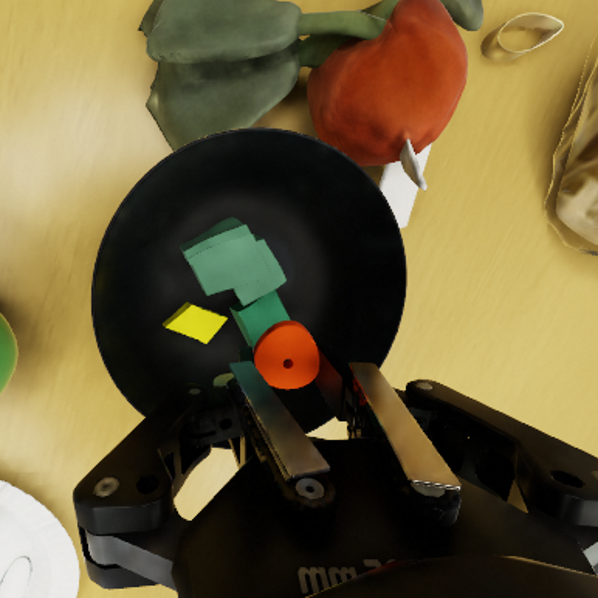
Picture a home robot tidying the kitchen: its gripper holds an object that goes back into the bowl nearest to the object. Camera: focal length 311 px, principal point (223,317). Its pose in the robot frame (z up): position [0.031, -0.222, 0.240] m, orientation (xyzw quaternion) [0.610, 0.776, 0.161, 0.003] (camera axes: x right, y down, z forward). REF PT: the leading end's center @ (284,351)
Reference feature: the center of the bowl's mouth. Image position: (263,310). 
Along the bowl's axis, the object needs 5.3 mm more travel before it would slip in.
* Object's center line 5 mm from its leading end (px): (285,356)
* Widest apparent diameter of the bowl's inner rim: 324 px
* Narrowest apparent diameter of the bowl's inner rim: 298 px
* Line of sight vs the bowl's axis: 23 degrees
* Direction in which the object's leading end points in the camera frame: [-0.01, -0.37, 0.93]
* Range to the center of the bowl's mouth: 16.5 cm
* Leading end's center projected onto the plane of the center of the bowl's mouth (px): (280,348)
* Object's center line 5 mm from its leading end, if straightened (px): (287,355)
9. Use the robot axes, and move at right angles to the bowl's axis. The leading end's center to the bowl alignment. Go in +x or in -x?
-x
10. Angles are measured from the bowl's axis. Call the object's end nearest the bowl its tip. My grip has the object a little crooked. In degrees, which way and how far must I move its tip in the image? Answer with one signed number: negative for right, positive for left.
10°
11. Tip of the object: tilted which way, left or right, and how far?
10° to the right
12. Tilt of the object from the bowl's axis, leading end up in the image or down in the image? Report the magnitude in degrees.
Up, 7 degrees
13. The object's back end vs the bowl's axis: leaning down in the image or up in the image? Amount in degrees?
Down, 7 degrees
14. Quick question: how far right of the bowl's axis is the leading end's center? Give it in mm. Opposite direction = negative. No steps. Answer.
10.4
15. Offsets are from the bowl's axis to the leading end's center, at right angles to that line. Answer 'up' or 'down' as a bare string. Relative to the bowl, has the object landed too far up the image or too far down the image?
down
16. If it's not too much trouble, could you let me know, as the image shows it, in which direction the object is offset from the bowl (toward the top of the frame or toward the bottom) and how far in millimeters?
Toward the bottom of the frame, 22.2 mm
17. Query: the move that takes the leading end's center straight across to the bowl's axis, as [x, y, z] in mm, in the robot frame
[-18.7, -15.9, 0.0]
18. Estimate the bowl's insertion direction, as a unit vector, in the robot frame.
[0.00, 0.00, -1.00]
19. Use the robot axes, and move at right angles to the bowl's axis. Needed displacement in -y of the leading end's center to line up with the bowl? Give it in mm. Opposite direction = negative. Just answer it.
15.9
